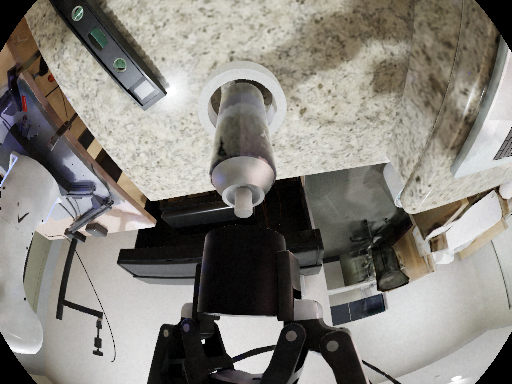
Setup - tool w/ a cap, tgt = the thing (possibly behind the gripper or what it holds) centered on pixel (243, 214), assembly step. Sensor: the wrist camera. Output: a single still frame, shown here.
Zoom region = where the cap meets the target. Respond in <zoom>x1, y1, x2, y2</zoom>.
<zoom>170, 170, 310, 310</zoom>
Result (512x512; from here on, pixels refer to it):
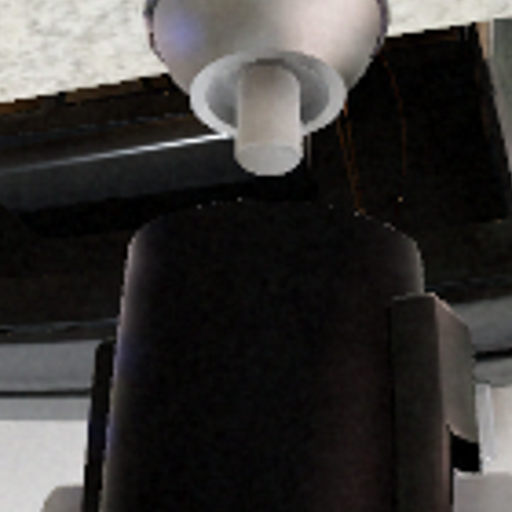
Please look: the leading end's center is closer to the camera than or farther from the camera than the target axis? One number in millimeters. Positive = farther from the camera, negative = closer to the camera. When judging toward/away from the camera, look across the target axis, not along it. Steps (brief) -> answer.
Leading end at (274, 266), target at (269, 161)
Gap along the axis ≈ 17.7 mm
Pushed straight on, it lands at (272, 179)
Its miss has a component of 17.7 px farther from the camera
Scale that way ≈ 2.74 px/mm
Offset = 17.7 / 2.74 = 6.5 mm
So: 6.5
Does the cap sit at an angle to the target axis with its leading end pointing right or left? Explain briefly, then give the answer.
Leading end at (274, 266)
30 mm back along its center line: (268, 433)
If it were straight, that would be at (281, 433)
The difference has a component of 12.6 px left
At about 6.24 px/mm, that's 12.6 / 6.24 = 2.0 mm
Its rear end leans asin(2.0 / 30) = 4° that way, so its leading end points right
So: Right
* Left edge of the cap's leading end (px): (131, 258)
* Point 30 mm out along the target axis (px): (274, 319)
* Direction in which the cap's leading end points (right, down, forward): [0.01, -0.80, 0.60]
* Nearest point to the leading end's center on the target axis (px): (272, 251)
